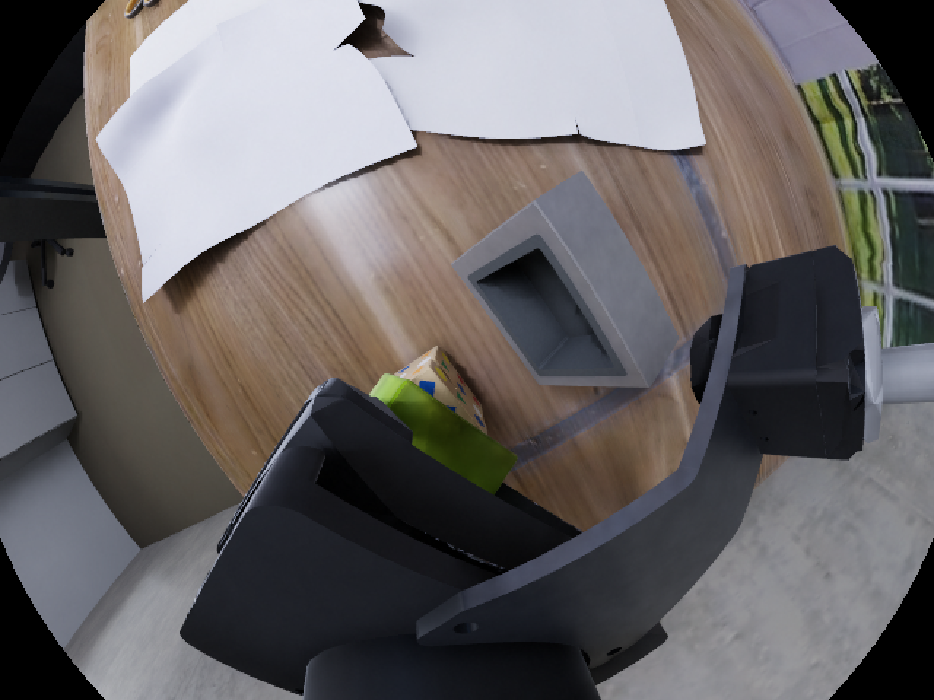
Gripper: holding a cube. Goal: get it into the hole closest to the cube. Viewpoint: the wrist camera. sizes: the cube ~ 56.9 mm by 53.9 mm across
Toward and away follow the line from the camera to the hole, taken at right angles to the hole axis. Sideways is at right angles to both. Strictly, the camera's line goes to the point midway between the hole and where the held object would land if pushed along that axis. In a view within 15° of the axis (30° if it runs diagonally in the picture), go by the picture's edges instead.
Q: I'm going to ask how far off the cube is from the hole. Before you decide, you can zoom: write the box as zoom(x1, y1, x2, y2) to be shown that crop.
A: zoom(310, 150, 650, 490)
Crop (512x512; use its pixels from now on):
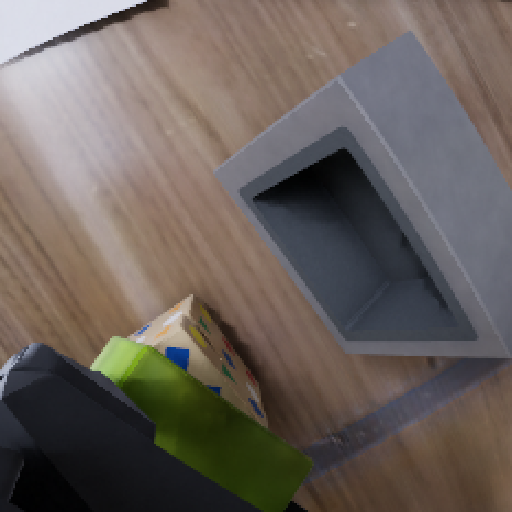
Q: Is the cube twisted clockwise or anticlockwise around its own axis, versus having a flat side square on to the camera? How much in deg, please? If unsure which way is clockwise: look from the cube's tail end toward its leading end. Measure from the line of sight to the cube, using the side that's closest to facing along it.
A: clockwise, 20 deg
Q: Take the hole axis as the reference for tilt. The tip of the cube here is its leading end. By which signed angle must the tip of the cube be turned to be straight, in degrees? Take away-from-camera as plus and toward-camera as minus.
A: +7°
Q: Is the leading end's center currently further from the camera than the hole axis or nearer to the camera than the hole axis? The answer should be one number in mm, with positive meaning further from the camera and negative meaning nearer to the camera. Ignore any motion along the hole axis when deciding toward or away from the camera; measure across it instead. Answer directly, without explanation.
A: 14.9
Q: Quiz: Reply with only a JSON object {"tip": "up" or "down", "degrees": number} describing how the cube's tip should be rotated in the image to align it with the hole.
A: {"tip": "down", "degrees": 12}
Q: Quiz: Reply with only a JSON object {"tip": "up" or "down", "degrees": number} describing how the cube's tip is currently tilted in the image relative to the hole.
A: {"tip": "up", "degrees": 12}
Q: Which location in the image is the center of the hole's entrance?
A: [347, 255]
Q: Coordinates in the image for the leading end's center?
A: [205, 393]
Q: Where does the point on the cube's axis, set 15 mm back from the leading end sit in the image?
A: [176, 435]
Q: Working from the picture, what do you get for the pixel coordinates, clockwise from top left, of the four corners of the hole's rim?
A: [250, 198], [345, 146], [460, 327], [346, 331]
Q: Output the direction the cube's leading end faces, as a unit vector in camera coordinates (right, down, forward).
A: [0.55, -0.80, 0.24]
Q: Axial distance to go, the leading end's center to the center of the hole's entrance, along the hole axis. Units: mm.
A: 58.2 mm
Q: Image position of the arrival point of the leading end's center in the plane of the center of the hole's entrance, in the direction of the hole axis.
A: [330, 272]
